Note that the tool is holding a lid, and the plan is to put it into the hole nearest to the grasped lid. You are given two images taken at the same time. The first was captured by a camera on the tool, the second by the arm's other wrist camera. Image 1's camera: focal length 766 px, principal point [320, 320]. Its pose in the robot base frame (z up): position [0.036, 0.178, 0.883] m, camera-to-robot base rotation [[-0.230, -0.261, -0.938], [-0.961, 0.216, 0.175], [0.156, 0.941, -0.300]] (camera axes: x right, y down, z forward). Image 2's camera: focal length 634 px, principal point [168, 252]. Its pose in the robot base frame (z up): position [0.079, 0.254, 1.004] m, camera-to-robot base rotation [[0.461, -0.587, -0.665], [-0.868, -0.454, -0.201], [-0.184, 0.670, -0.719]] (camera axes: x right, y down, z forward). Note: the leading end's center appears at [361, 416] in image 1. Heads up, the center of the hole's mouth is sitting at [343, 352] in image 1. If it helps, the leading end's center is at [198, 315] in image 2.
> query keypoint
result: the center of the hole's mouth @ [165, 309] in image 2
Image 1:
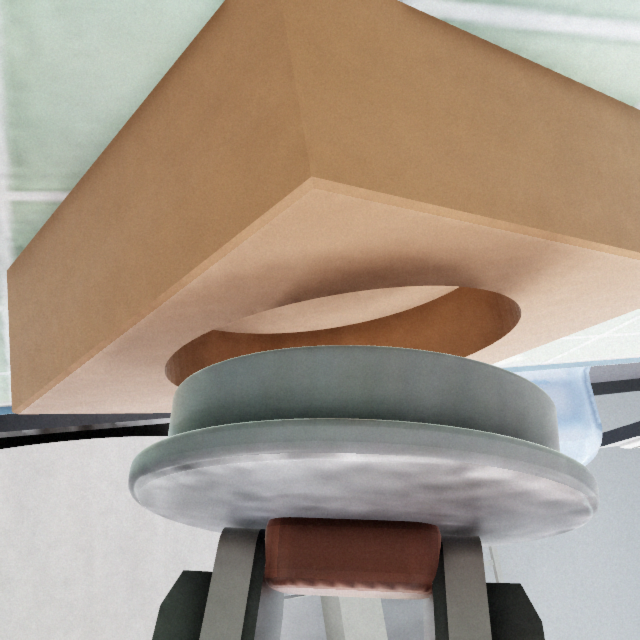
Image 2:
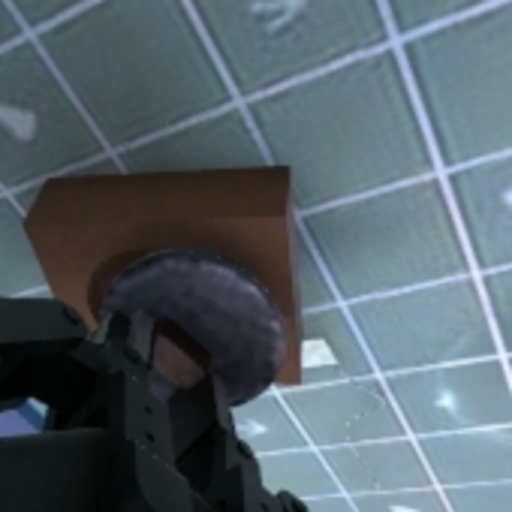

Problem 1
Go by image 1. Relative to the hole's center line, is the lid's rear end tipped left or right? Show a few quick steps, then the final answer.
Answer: Leading end at [361, 416]
20 mm back along its center line: [357, 566]
If it were straight, that would be at [388, 566]
The difference has a component of 30.0 px left
At about 7.72 px/mm, that's 30.0 / 7.72 = 3.9 mm
Its rear end leans asin(3.9 / 20) = 11° that way, so its leading end points right
Answer: left
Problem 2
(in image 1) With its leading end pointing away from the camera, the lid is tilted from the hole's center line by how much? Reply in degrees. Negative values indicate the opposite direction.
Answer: 8
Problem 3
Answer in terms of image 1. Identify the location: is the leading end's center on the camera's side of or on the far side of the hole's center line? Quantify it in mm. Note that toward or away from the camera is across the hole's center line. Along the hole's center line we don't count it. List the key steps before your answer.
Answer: Image 1: leading end at [361, 416], hole at [343, 352]
Image 2: leading end at [198, 315], hole at [165, 309]
Let g be the gap along the axis, d the offset away from image 1's camera, and s the offset to the right in image 1
s ≈ 1.0 mm
In image 1 it looks 9.3 mm out along the axis: 0.97 g + 0.26 d = 9.3
In image 2 it looks 10.9 mm across the axis (right is positive): -0.46 d + 0.89 s = 10.9
Solving: g = 15.4 mm, d = -21.8 mm
Answer: 21.8 mm to the camera's side
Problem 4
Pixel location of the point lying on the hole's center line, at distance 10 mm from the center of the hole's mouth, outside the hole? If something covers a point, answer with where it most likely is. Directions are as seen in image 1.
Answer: [353, 408]
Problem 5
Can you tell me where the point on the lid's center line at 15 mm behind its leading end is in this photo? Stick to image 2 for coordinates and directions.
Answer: [188, 342]
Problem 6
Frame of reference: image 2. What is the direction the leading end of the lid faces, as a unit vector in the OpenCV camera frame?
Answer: [0.25, -0.48, 0.84]
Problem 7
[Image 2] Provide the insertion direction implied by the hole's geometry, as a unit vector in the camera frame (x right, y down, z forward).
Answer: [0.18, -0.67, 0.72]
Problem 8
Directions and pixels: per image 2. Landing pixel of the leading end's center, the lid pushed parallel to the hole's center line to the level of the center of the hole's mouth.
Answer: [204, 283]
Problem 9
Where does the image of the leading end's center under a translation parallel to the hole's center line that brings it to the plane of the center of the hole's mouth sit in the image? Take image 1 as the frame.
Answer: [343, 312]
